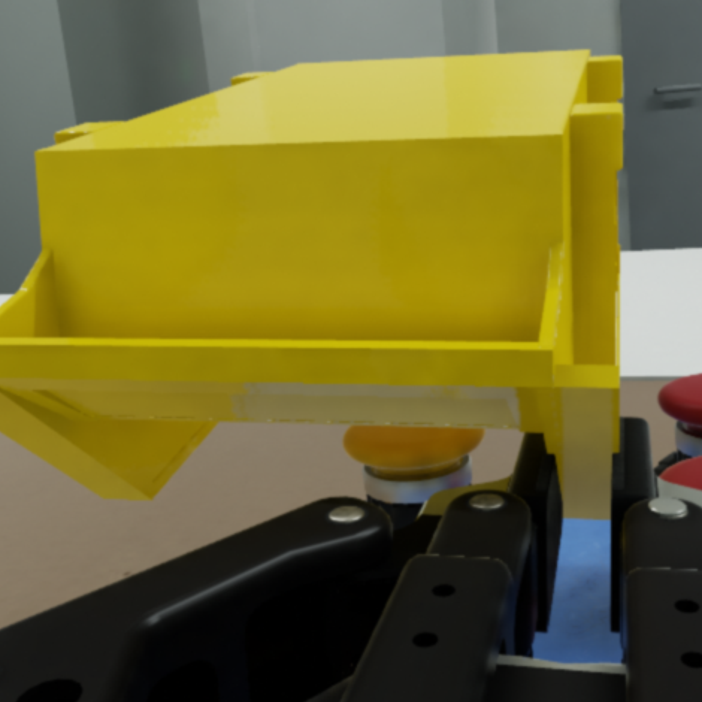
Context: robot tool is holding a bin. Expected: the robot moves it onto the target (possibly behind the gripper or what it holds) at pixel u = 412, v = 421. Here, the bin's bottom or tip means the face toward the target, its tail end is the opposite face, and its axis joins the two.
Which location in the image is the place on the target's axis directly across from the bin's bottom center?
[407, 368]

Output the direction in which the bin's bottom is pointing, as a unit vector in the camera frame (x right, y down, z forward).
[0.06, 0.93, 0.36]

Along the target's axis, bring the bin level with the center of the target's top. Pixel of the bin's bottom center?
[422, 420]

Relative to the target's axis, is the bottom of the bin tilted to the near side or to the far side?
far side

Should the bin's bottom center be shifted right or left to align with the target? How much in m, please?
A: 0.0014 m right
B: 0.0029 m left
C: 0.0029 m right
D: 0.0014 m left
B

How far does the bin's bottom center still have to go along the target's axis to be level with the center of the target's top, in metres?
0.0154 m

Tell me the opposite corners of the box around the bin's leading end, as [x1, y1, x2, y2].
[100, 281, 620, 524]

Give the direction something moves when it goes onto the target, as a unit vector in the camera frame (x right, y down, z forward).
[0.08, 0.98, 0.19]

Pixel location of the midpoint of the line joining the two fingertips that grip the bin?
[587, 471]

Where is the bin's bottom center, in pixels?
[418, 367]

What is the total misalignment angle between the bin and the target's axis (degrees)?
10°
